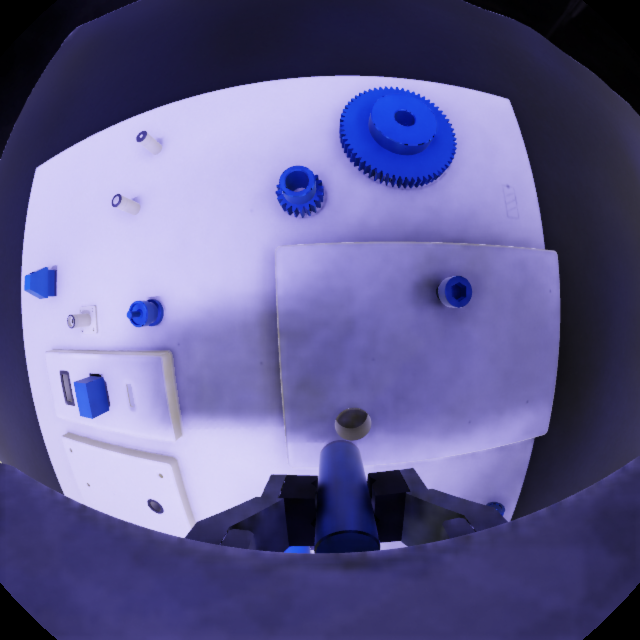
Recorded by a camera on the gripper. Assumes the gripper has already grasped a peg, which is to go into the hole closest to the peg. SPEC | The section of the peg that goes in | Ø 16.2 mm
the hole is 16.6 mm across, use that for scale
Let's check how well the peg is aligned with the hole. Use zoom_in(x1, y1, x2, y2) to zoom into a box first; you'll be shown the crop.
zoom_in(210, 350, 450, 590)
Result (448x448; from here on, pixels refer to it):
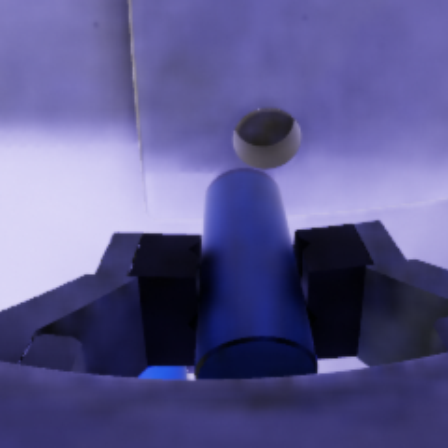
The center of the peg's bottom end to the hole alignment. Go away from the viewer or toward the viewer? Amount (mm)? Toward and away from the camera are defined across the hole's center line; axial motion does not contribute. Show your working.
Leading end at (243, 200), hole at (267, 139)
Gap along the axis ≈ 22.6 mm
Pushed straight in, it lands at (240, 154)
Its miss has a component of 11.2 px away from the viewer
Scale that way ≈ 3.56 px/mm
Offset = 11.2 / 3.56 = 3.1 mm
So: 3.1 mm toward
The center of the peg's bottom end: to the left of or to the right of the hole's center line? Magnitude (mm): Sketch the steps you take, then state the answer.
Leading end at (243, 200), hole at (267, 139)
Gap along the axis ≈ 22.6 mm
Pushed straight in, it lands at (240, 154)
Its miss has a component of 28.3 px to the left
Scale that way ≈ 4.05 px/mm
Offset = 28.3 / 4.05 = 7.0 mm
So: 7.0 mm left
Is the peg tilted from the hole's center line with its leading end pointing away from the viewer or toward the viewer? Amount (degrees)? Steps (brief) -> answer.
If it were straight, the peg would be seen about 31° from end-on
It's seen about 31° from end-on
Its rear end leans 31 - 31 = 0°
So: 0°
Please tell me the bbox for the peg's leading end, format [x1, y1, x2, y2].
[204, 166, 281, 231]
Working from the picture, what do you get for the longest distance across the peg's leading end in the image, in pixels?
77
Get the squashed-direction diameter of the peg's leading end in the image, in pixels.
64
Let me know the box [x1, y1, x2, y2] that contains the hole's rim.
[233, 108, 301, 168]
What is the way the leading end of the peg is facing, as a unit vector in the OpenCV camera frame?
[0.03, -0.05, 1.00]
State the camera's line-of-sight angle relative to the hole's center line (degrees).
25
